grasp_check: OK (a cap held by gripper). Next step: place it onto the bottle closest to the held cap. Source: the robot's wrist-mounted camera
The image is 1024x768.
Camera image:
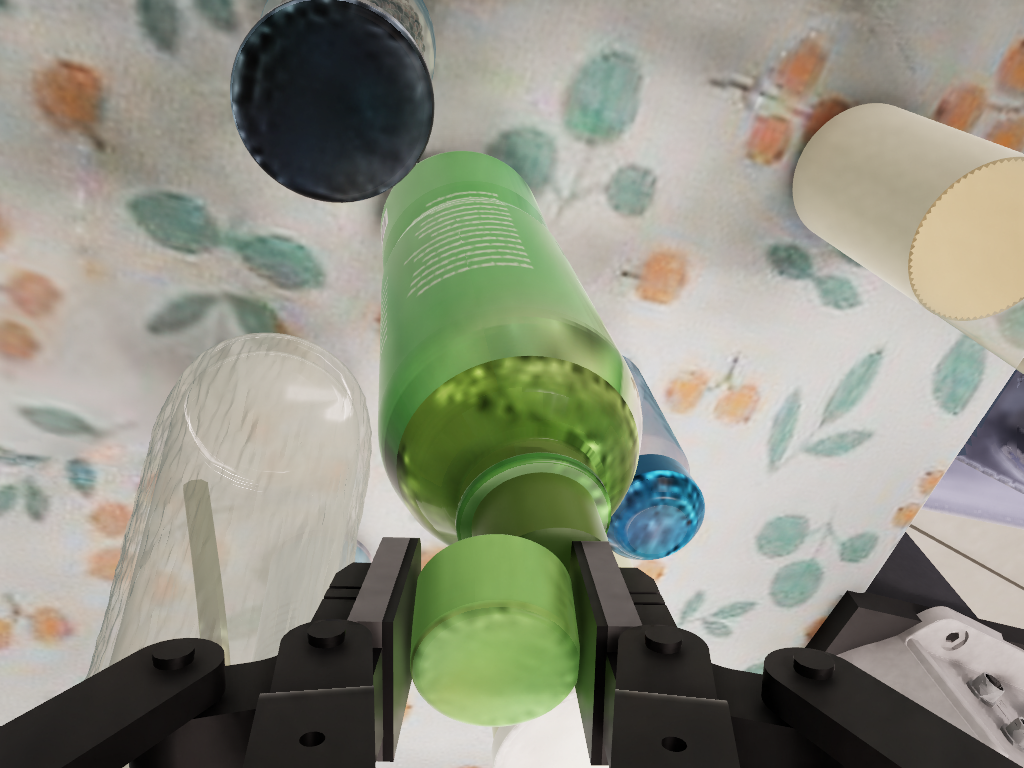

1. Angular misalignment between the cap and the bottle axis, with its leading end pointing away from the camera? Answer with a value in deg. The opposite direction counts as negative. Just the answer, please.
+2
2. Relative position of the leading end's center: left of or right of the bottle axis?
left
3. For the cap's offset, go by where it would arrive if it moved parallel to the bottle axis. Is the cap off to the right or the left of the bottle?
It's off to the left.
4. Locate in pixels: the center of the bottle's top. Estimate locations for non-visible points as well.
(549, 582)
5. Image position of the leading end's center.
(493, 596)
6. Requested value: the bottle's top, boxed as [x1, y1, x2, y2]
[480, 527, 616, 632]
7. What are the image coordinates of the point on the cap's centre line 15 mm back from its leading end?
(495, 658)
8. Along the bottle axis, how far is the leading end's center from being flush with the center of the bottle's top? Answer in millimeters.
1.8 mm
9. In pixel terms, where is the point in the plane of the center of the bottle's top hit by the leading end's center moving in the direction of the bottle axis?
(492, 589)
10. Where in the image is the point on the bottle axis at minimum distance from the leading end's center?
(550, 589)
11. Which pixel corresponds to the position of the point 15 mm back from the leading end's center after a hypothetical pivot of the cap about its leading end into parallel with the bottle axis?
(503, 659)
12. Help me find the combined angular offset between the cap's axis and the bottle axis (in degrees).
5°
